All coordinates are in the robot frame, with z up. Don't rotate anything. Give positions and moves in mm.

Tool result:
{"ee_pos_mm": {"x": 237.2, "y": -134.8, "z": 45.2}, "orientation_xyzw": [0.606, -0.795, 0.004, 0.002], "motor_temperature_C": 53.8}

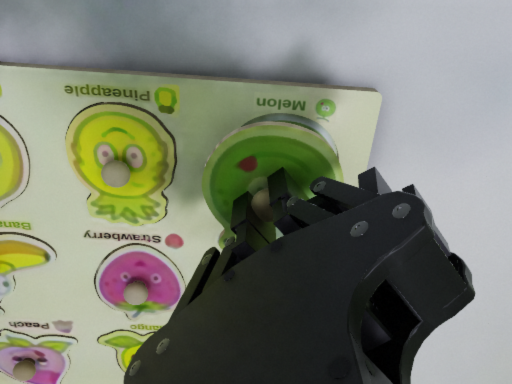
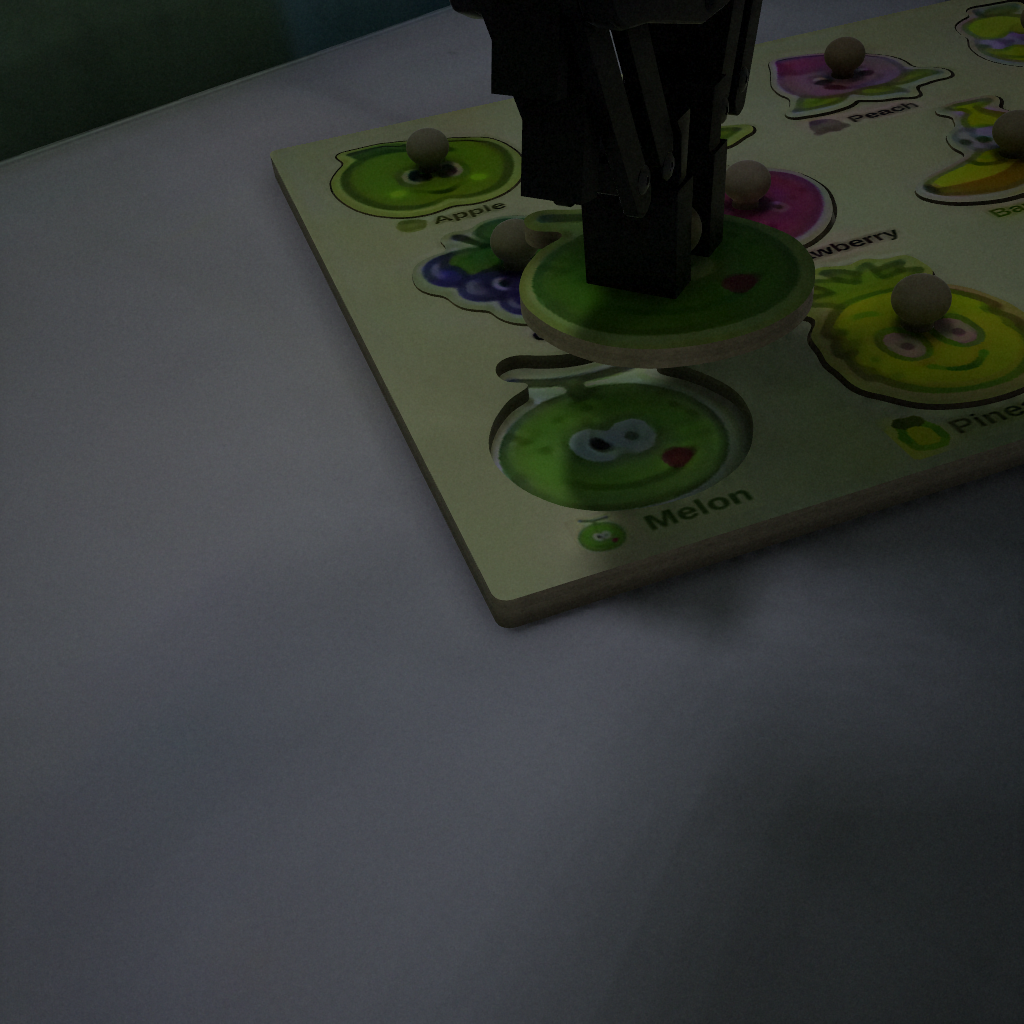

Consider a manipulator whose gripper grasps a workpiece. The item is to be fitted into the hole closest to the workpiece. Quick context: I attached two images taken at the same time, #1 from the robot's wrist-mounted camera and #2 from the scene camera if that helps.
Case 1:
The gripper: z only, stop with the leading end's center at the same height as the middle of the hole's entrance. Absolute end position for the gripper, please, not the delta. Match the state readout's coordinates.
{"x": 237.2, "y": -134.8, "z": 10.1}
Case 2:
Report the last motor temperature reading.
53.8 C
